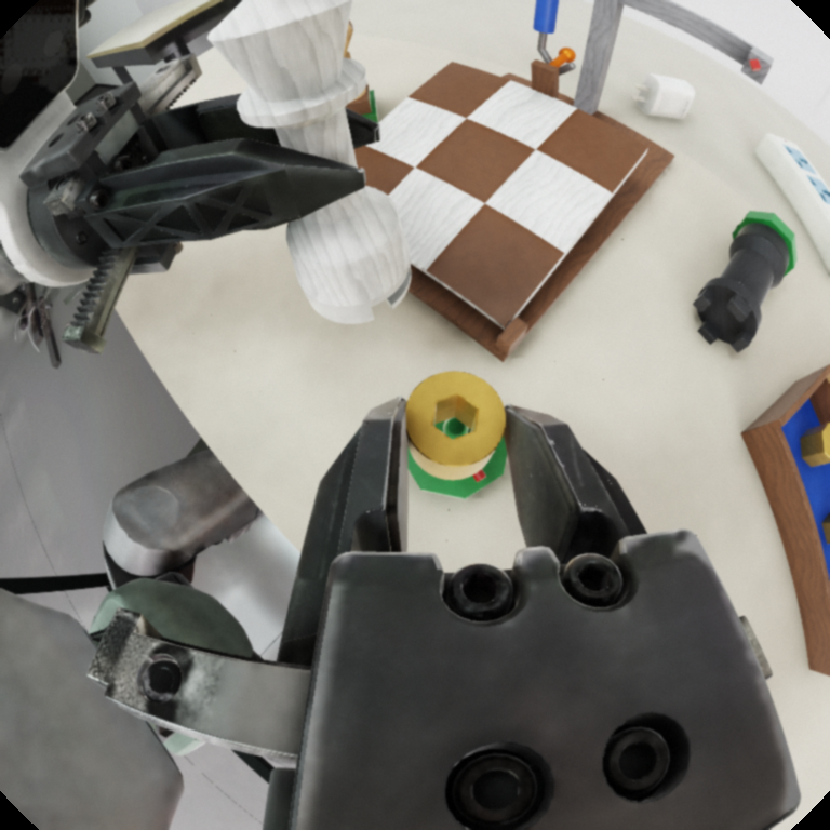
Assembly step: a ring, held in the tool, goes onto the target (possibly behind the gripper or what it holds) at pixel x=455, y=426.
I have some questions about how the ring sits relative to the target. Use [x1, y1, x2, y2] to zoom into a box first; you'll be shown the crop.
[390, 370, 550, 530]
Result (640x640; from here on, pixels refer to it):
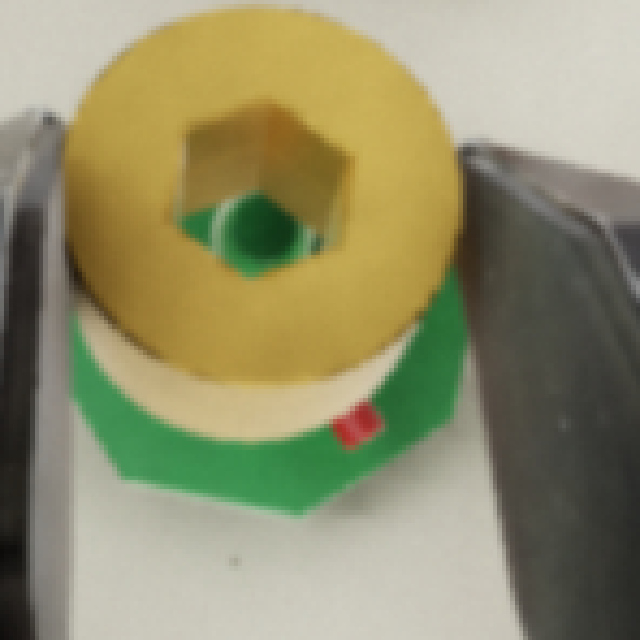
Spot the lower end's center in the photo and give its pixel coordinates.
(246, 269)
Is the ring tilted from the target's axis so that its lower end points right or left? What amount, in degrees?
left, 3.1°
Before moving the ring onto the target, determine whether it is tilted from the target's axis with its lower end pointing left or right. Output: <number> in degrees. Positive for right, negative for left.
-3.1
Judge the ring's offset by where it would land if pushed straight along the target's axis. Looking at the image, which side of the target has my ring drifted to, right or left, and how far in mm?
Left, 1.6 mm
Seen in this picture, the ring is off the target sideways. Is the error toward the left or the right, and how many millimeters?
Toward the left, 1.6 mm
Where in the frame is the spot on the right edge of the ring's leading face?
(420, 267)
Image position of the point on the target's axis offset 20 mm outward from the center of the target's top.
(266, 168)
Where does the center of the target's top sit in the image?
(262, 227)
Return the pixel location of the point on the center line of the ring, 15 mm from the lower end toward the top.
(259, 197)
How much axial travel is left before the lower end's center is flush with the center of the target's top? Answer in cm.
Unclear when looking along the axis: roughly 0.80 to 2.20 cm. A look from the side would settle it.
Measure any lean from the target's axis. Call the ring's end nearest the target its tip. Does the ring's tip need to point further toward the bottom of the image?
No
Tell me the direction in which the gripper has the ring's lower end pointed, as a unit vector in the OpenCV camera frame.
[0.03, 0.36, 0.93]
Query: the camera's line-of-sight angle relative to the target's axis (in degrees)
12.5°
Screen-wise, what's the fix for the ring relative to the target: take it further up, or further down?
Take it further up on the screen.
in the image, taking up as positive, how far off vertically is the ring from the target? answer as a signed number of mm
-7.1 mm
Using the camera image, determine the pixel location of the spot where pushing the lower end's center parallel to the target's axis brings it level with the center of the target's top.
(245, 309)
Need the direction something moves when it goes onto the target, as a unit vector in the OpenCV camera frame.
[0.09, 0.25, 0.97]
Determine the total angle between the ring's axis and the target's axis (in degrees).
7.6°
